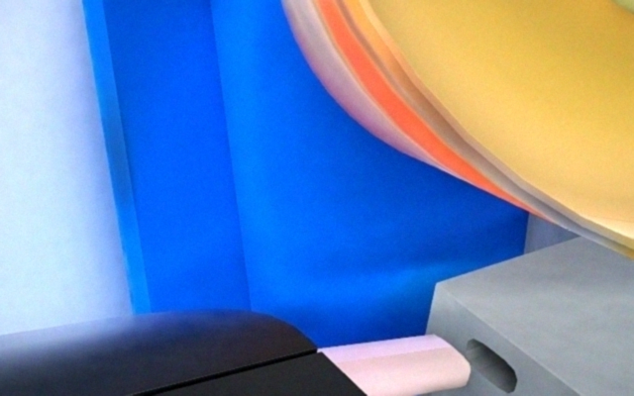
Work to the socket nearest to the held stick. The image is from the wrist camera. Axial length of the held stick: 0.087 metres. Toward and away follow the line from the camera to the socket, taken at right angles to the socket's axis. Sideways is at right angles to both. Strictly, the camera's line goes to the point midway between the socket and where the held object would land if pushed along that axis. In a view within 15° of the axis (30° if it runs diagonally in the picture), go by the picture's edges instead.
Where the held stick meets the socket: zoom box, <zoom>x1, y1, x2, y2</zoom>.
<zoom>310, 156, 550, 396</zoom>
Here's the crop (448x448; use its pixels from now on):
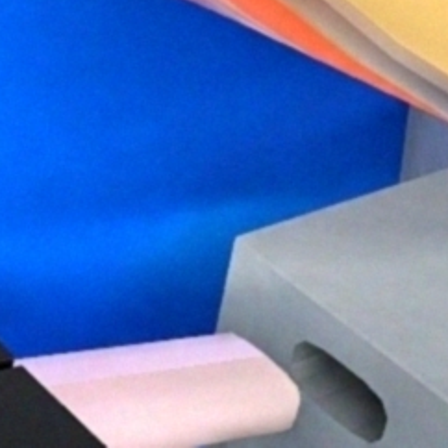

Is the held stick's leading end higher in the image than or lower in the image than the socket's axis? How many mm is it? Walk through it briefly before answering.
Leading end at [268, 378], socket at [336, 390]
Gap along the axis ≈ 7.8 mm
Pushed straight in, it lands at [325, 355]
Its miss has a component of 36.8 px up in the image
Scale that way ≈ 10.37 px/mm
Offset = 36.8 / 10.37 = 3.5 mm
Answer: higher, 3.5 mm

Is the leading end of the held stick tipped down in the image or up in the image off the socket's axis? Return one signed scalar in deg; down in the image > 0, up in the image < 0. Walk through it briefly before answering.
Leading end at [268, 378]
20 mm back along its center line: [102, 404]
If it were straight, that would be at [107, 445]
The difference has a component of 39.2 px up in the image
At about 11.56 px/mm, that's 39.2 / 11.56 = 3.4 mm
Its back end leans asin(3.4 / 20) = 10° that way, so its leading end points down in the image
Answer: 10
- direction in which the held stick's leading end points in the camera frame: [0.85, 0.01, 0.52]
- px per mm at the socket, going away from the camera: 6.6
